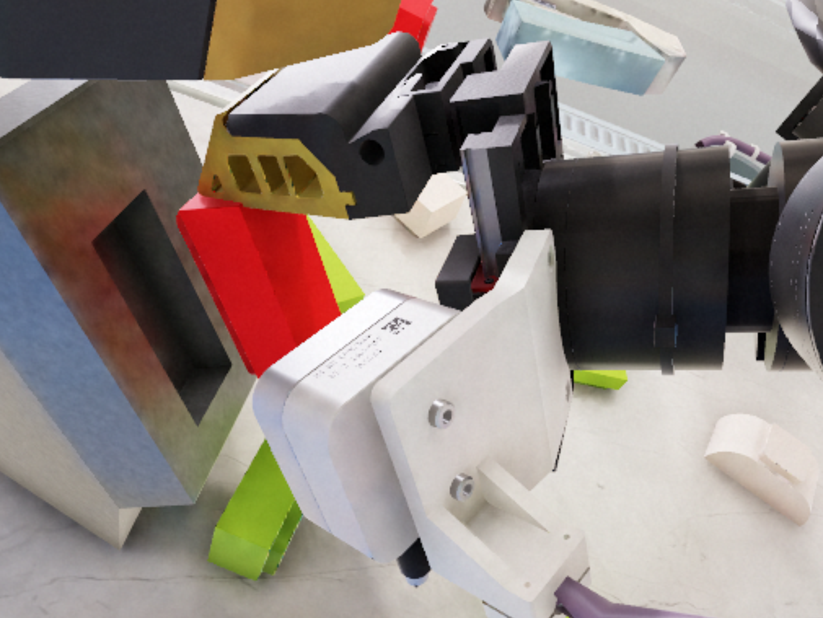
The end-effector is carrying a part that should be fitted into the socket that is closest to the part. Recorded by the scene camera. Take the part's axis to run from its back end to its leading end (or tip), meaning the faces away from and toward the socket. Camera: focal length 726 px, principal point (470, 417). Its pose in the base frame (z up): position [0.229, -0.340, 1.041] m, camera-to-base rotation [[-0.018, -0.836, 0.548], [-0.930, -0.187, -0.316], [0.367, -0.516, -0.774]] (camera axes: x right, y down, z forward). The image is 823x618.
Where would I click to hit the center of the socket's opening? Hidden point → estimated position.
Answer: (172, 312)

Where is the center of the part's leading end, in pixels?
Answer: (233, 281)

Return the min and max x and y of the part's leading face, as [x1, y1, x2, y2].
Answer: [171, 175, 282, 378]

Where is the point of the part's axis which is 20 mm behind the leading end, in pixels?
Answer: (289, 278)

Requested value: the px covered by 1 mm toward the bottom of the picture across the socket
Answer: 3.4

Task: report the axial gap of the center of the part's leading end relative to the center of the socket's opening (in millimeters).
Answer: 12 mm

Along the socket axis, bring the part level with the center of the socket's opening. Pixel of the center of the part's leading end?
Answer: (199, 285)

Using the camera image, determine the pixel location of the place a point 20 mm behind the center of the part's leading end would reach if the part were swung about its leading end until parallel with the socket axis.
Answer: (292, 274)

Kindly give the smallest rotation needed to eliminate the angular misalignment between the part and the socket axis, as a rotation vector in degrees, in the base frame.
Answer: [2, 4, 6]

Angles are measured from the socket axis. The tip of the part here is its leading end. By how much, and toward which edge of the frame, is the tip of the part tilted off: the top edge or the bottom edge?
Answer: 4° toward the top edge

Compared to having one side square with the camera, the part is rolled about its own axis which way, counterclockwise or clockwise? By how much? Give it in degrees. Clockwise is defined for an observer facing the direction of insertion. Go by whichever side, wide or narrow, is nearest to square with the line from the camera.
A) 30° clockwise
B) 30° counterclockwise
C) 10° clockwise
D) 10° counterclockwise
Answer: B

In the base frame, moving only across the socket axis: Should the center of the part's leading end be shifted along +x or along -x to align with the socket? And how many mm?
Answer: -x, 18 mm

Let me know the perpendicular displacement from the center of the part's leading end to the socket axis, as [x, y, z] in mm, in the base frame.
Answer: [-18.1, 5.2, 5.9]

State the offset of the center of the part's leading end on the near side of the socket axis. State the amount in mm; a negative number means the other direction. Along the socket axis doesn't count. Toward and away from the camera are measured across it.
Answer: -18

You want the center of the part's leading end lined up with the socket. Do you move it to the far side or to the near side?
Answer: Near side

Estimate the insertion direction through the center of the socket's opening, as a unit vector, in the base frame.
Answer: [0.06, 0.84, -0.55]

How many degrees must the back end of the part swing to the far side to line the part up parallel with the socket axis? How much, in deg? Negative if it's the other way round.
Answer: 6

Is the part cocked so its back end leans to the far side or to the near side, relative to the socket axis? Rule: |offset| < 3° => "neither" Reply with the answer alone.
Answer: Near side
